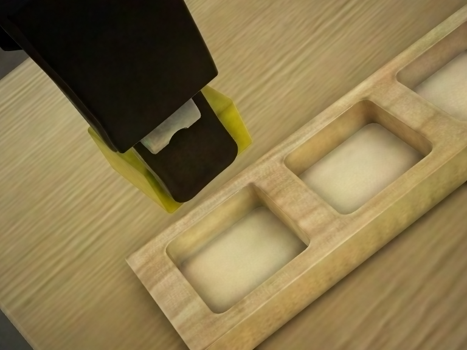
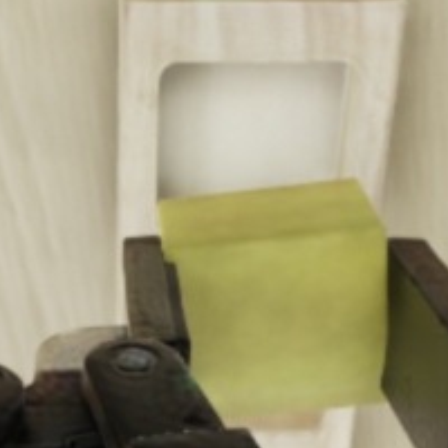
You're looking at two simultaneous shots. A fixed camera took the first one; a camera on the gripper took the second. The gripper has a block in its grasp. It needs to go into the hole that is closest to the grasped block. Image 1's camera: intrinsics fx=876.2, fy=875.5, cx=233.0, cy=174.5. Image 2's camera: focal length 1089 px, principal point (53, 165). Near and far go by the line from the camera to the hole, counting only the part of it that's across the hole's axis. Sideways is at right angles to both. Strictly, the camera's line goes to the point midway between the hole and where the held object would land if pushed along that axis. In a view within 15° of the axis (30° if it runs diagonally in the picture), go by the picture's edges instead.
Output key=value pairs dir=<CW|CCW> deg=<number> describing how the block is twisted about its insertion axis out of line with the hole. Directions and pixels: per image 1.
dir=CCW deg=7.9
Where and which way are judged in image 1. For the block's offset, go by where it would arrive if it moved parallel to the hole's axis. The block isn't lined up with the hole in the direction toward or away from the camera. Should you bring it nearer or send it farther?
Farther
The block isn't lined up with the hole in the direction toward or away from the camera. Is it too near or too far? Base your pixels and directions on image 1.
Too near
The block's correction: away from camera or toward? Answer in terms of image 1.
Away from the camera.
